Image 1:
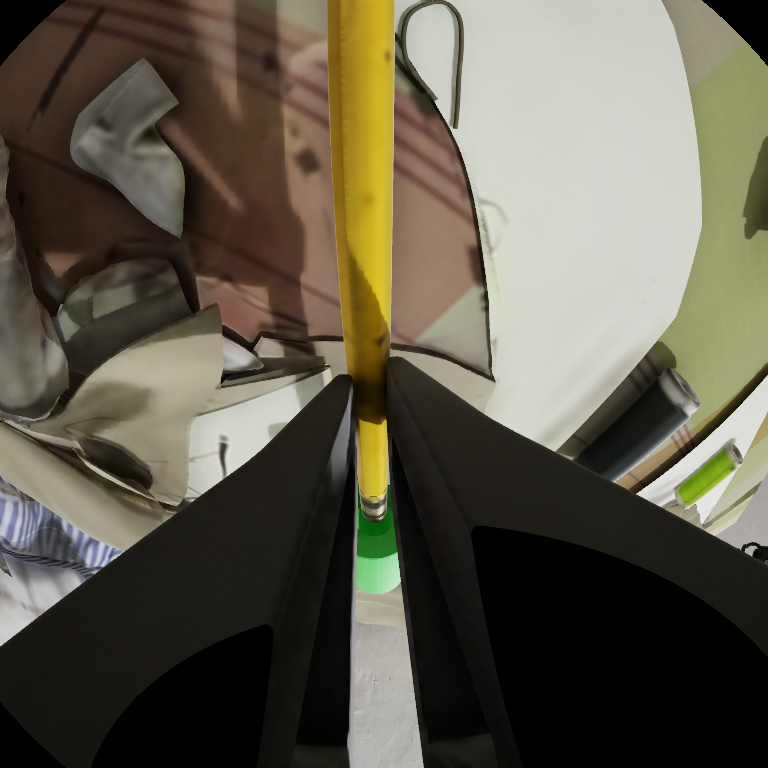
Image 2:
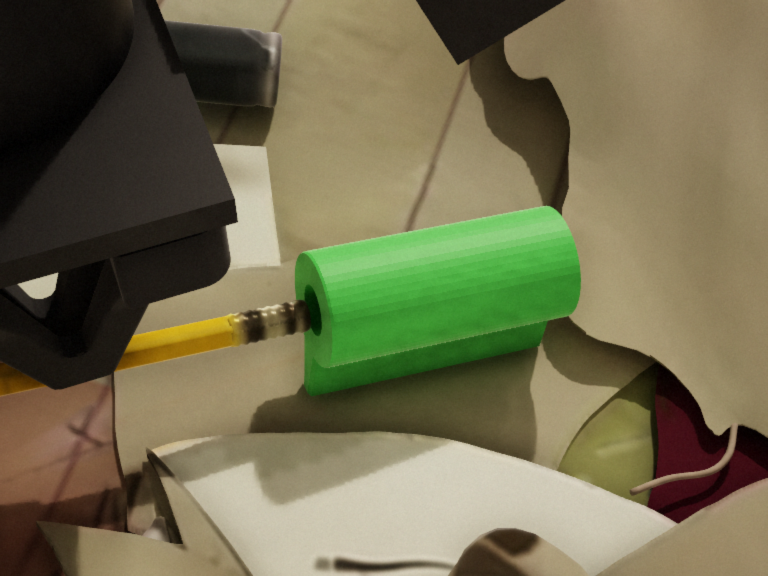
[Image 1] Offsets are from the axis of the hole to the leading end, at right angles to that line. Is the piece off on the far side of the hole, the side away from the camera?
Yes
